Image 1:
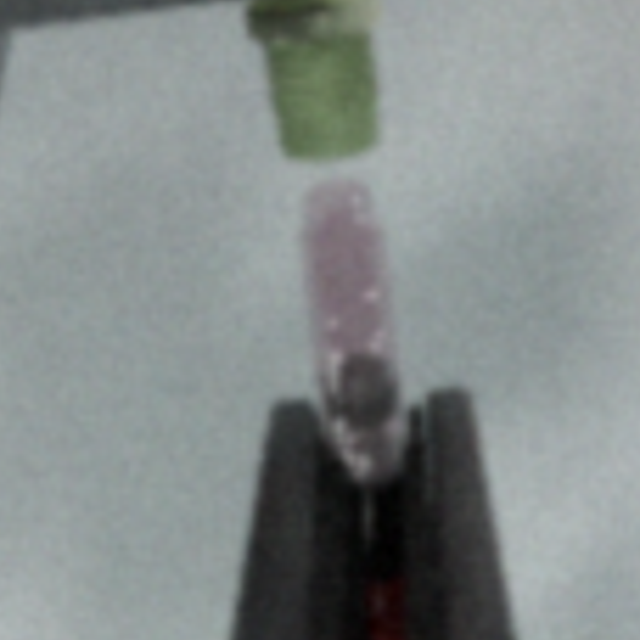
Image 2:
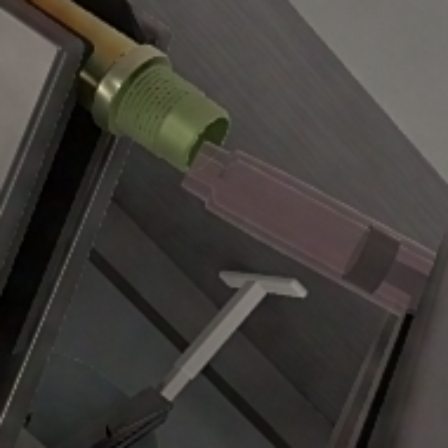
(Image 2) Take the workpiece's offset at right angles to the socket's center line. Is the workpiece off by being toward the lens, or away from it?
Toward the lens, 6.7 mm.
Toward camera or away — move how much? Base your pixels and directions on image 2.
6.7 mm away from the camera.
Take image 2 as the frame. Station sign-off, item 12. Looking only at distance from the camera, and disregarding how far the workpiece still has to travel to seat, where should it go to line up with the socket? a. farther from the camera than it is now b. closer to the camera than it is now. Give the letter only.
a
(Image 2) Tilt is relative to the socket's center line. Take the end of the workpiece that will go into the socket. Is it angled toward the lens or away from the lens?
Toward the lens
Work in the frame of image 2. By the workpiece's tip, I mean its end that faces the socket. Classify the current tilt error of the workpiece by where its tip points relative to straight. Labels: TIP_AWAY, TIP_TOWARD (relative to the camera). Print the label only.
TIP_TOWARD
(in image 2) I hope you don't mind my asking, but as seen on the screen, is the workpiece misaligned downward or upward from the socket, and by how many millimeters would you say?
Downward, 2.7 mm
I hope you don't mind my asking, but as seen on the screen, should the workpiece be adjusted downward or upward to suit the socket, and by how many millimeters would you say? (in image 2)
Upward, 2.7 mm
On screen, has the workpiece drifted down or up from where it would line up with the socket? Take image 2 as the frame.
Down
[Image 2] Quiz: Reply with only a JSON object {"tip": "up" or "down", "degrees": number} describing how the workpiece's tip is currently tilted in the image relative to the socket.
{"tip": "down", "degrees": 7}
